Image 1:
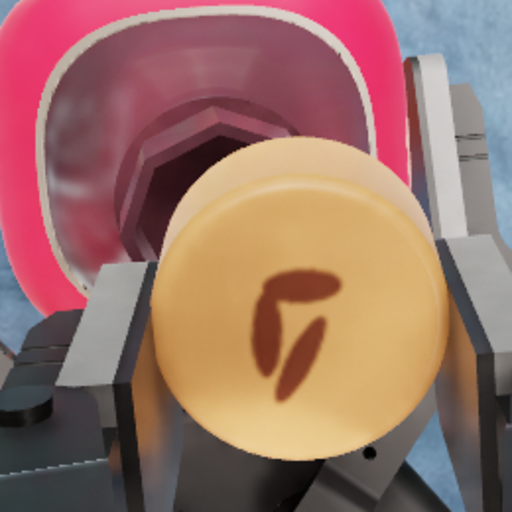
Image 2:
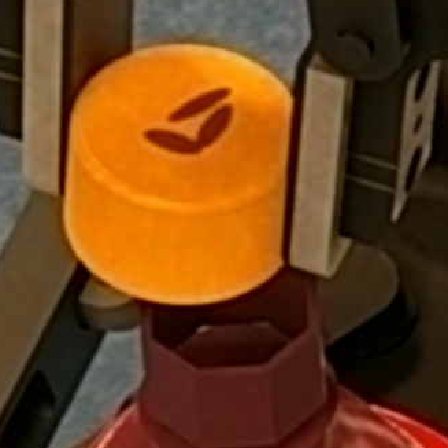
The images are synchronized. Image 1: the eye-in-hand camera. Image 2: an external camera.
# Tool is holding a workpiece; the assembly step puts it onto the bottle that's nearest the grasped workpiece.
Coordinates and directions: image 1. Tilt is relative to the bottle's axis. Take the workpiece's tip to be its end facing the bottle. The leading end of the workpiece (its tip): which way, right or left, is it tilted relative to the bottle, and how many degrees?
Right, 6.0°
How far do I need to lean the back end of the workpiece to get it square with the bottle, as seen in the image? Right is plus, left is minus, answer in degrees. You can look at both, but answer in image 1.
6.0°
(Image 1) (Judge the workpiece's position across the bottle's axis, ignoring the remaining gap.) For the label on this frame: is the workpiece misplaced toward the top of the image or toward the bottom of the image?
Bottom
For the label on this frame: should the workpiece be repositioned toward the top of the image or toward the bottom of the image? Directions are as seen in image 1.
Top
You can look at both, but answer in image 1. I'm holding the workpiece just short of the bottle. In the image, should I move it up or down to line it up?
up
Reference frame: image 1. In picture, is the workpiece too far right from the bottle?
Yes
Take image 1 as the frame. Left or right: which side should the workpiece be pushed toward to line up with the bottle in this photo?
left
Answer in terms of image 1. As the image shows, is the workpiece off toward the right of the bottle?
Yes
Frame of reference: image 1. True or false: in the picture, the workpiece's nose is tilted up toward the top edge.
True
